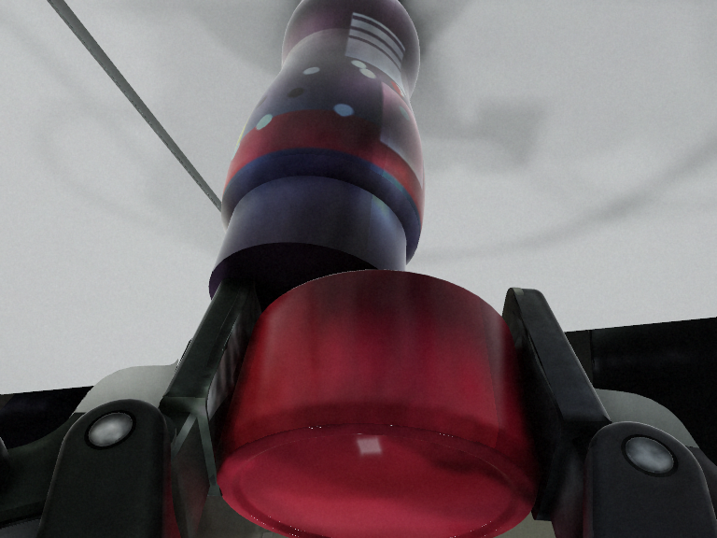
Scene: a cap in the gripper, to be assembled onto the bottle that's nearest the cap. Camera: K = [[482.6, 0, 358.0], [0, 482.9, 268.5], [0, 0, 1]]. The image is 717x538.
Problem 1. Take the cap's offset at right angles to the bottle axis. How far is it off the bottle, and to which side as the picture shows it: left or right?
16.3 mm to the right
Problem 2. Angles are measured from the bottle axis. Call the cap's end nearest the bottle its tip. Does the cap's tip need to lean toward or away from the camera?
It needs to lean toward the camera.
